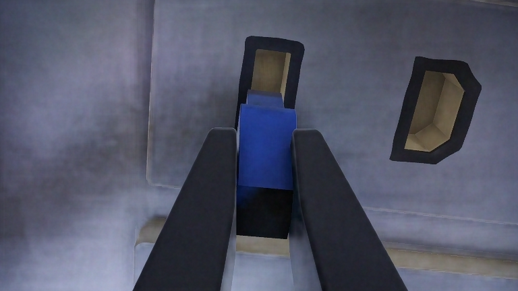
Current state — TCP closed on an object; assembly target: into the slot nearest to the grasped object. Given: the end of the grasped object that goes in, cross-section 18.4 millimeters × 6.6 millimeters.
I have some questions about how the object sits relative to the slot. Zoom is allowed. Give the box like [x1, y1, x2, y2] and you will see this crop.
[130, 0, 420, 290]
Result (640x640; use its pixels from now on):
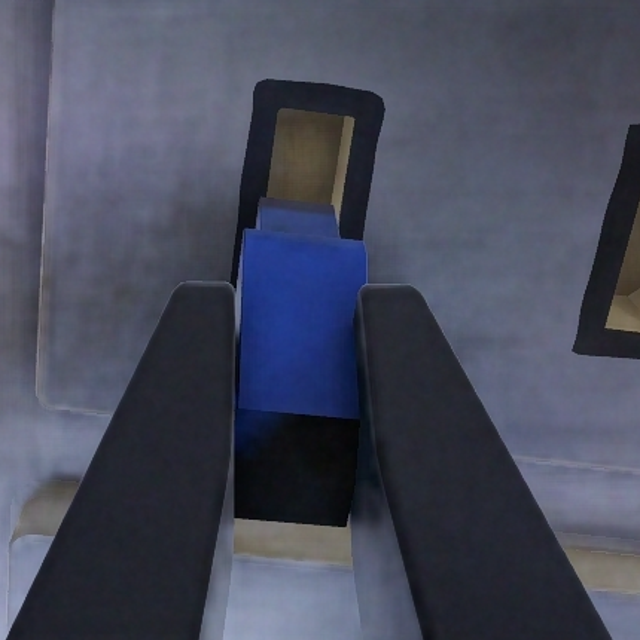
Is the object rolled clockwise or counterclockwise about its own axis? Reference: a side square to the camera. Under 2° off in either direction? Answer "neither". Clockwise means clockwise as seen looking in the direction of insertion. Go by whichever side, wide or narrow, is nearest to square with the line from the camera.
Clockwise
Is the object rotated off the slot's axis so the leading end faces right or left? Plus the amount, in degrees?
0.2° left
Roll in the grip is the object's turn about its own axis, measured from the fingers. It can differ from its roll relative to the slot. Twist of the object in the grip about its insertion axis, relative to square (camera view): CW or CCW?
CW
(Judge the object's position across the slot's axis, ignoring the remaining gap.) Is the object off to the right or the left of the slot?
It's off to the left.
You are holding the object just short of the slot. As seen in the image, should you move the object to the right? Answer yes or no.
Yes
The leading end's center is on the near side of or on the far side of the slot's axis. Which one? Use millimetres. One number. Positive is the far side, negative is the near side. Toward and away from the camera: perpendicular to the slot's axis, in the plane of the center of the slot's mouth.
5.1
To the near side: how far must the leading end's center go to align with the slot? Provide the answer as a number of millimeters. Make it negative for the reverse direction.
5.1
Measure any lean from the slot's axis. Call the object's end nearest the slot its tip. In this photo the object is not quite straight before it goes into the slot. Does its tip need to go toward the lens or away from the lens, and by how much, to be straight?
Away from the lens, 7.8°
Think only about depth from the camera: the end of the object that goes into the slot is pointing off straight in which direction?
Toward the camera
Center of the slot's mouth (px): x=302, y=210
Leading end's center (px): x=283, y=292
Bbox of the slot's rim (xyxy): [252, 106, 357, 307]
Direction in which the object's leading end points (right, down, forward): [-0.03, -0.51, 0.86]
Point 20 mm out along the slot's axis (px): x=311, y=285
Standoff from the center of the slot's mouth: 8.3 mm
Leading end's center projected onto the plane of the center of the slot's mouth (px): x=282, y=261
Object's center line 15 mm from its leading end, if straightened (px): x=286, y=362
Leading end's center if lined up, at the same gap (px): x=306, y=238
